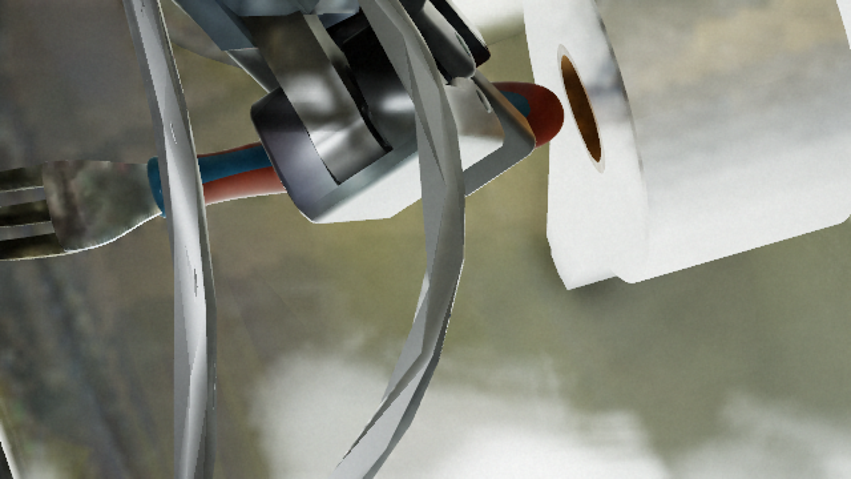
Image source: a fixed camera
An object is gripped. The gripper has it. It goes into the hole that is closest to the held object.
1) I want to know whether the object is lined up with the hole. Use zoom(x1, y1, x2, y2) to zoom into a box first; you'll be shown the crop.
zoom(500, 30, 690, 220)
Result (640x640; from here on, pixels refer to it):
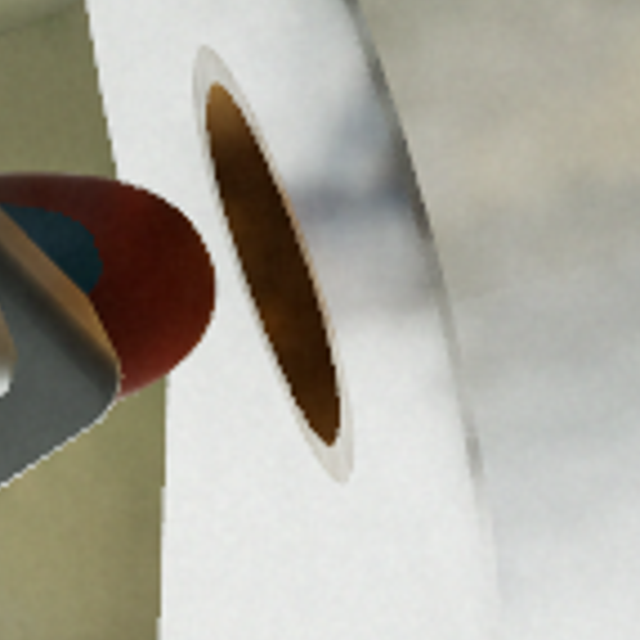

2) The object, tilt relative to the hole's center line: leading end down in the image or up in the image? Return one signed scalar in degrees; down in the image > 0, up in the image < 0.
+5

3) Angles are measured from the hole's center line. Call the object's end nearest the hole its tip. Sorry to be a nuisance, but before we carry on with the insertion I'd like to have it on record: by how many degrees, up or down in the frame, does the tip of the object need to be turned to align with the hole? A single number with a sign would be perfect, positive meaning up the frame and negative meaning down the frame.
+5°

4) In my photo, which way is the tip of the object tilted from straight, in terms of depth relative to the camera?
Away from the camera

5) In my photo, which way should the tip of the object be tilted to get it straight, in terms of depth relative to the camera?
Toward the camera

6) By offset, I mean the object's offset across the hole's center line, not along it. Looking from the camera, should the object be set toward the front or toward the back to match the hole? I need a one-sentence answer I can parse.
It should be set toward the front.

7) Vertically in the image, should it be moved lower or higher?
Lower

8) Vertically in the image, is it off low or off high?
High
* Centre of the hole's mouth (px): x=272, y=263
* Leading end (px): x=211, y=263
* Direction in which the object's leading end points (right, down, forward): [0.95, -0.19, 0.25]
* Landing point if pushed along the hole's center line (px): x=237, y=256
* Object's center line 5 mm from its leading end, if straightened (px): x=135, y=285
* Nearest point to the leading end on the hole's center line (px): x=246, y=270
